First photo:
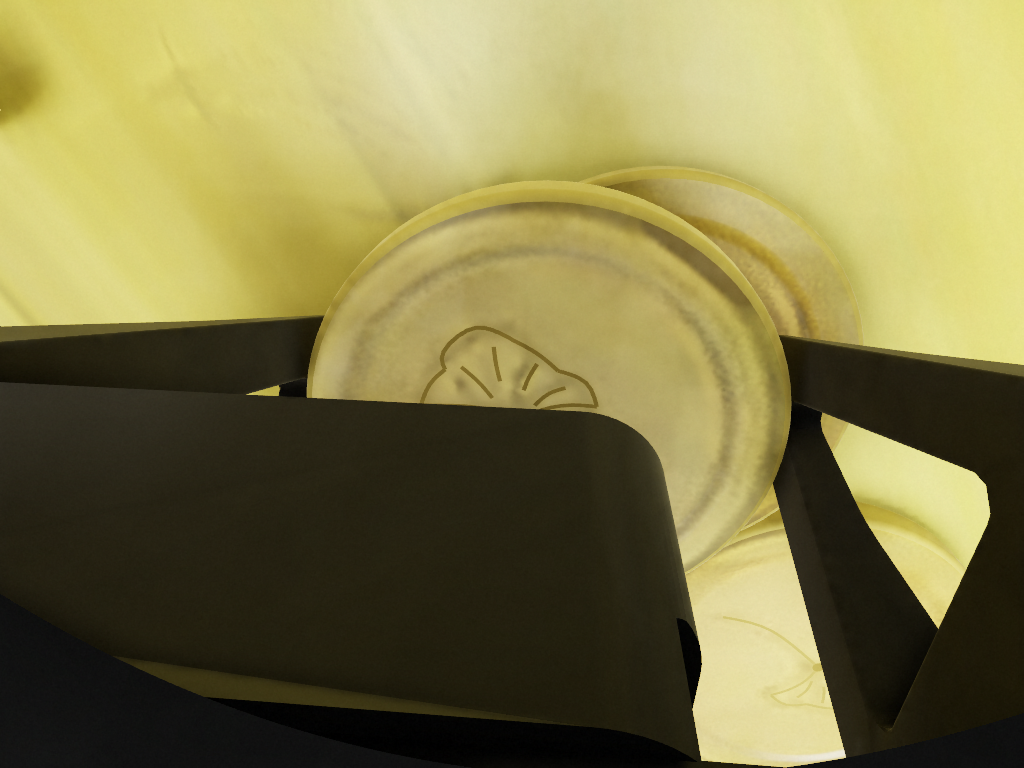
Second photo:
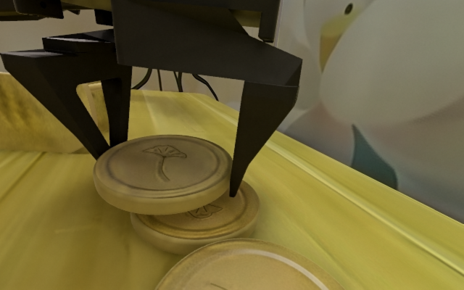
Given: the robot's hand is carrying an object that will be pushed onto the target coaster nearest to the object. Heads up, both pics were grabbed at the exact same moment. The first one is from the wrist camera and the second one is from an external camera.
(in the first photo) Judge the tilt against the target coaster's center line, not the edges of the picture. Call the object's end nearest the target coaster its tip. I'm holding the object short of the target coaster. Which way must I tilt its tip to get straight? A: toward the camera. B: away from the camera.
B

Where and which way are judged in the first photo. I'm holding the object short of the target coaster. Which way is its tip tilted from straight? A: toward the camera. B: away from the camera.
A

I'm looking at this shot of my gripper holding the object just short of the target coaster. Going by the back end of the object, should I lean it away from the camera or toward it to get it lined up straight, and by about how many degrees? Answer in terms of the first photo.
Toward the camera, 5°

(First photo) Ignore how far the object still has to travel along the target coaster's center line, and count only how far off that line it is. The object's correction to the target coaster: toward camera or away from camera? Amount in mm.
Away from camera, 3 mm.

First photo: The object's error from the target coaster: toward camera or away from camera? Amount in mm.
Toward camera, 3 mm.

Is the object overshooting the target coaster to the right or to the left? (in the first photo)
left
